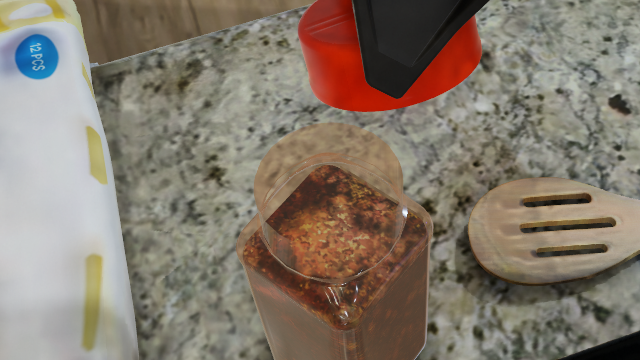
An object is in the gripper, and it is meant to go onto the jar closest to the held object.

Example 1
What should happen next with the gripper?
Swing the object's upper end 9 deg right and 22 deg toward the camera, pivoting on its bottom. Shift the object 24.6 mm left and 26.7 mm toward the camera. Then guide it straight on.
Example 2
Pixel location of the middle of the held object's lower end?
(394, 65)
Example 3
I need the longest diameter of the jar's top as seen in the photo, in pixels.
151
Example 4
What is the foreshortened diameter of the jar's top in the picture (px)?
126
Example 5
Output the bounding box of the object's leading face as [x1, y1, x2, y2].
[311, 24, 482, 112]
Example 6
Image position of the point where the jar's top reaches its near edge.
(330, 248)
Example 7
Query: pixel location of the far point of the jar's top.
(326, 121)
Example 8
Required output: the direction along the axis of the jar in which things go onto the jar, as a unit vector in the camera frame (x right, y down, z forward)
[0.08, 0.55, 0.83]
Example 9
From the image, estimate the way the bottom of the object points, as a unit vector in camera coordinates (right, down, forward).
[0.24, 0.80, 0.55]
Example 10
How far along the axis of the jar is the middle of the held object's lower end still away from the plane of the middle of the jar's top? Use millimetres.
26.3 mm
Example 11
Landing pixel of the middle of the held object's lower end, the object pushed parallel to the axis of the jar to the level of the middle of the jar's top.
(395, 114)
